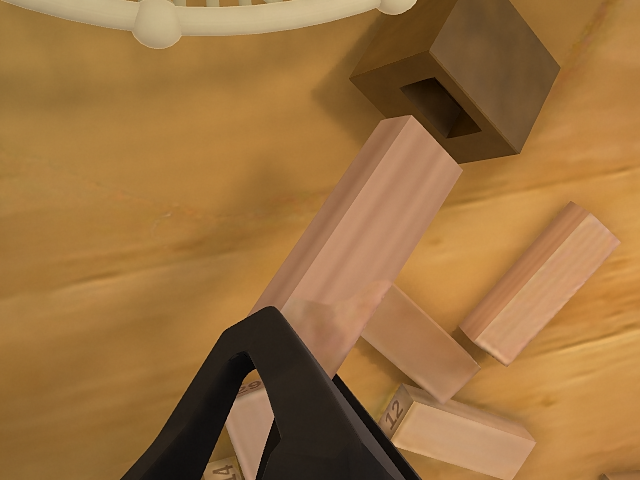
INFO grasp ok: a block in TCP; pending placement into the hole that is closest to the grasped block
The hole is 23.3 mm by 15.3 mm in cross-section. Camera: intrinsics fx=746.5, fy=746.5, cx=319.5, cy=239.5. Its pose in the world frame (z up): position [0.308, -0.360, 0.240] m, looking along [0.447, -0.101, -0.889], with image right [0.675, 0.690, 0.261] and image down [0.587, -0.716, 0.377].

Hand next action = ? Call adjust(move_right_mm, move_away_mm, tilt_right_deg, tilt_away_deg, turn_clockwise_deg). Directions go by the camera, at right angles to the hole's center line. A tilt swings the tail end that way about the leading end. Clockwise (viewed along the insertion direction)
adjust(-0.2, 15.9, 4, -5, 1)

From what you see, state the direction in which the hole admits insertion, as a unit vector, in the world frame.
[0.00, 0.86, -0.51]

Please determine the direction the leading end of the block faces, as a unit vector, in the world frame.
[0.02, 0.91, -0.41]

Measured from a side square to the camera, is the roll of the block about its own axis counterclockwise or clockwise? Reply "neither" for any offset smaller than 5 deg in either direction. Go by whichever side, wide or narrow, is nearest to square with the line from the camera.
Clockwise

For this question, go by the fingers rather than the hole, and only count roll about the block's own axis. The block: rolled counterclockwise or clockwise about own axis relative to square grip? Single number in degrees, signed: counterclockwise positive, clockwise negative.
8

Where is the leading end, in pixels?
[422, 144]

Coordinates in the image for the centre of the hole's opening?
[440, 109]

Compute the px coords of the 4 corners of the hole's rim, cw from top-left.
[398, 87], [434, 76], [483, 131], [445, 139]

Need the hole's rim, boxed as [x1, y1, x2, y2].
[398, 76, 483, 139]

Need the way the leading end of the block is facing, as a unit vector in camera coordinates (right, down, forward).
[0.54, -0.80, 0.28]

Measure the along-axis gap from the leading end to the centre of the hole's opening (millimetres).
22.9 mm

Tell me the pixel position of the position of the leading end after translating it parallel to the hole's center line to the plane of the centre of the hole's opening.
[457, 80]

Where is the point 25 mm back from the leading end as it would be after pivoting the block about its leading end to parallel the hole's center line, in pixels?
[380, 221]
